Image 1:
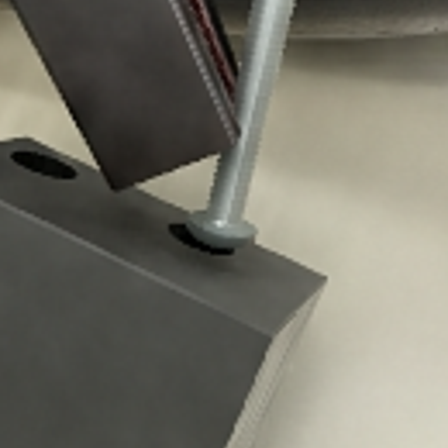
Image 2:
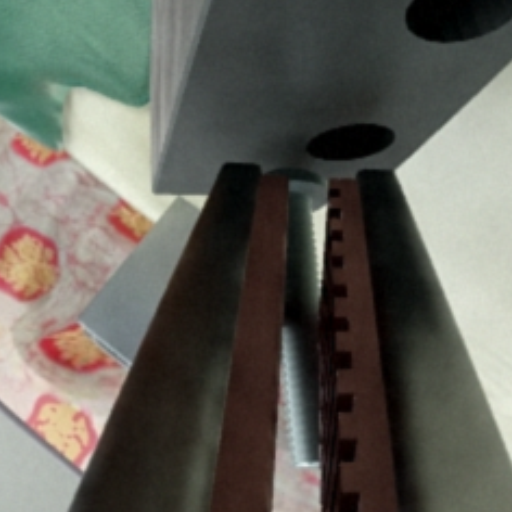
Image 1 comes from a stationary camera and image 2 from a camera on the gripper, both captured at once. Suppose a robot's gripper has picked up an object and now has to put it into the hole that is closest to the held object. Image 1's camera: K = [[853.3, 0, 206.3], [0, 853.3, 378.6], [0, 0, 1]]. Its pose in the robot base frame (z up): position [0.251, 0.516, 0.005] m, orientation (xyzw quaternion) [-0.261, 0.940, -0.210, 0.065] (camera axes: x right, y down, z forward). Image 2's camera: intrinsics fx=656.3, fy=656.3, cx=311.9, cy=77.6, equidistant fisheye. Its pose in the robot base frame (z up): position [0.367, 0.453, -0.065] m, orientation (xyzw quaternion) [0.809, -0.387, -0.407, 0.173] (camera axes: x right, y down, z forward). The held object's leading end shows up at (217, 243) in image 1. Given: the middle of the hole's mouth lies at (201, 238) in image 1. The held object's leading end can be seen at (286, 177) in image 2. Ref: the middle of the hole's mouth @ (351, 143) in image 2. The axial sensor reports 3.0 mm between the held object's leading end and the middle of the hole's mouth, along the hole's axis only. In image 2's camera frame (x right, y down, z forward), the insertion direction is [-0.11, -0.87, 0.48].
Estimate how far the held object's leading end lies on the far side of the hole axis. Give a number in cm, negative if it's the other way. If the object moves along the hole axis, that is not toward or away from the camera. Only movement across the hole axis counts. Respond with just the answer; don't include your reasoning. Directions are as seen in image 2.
0.17
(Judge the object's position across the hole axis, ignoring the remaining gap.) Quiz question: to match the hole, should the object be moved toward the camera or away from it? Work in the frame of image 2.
Toward it
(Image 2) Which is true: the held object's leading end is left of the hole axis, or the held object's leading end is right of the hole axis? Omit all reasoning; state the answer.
Left
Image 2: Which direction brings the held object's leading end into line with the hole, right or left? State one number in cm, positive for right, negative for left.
0.92
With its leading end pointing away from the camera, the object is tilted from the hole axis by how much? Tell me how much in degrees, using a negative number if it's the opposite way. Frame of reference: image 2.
7
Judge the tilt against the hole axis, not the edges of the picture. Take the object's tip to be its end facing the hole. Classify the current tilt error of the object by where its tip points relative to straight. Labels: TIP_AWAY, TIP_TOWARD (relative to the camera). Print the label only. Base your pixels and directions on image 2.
TIP_AWAY
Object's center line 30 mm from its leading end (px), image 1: (263, 44)
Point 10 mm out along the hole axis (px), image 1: (221, 183)
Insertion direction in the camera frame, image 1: [-0.33, 0.83, 0.44]
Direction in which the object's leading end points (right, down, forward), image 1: [-0.21, 0.86, 0.46]
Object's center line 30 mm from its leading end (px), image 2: (309, 403)
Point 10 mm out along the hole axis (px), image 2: (361, 214)
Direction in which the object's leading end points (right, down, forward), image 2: [-0.11, -0.80, 0.59]
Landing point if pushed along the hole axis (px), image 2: (284, 157)
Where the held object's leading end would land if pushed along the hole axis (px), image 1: (211, 260)
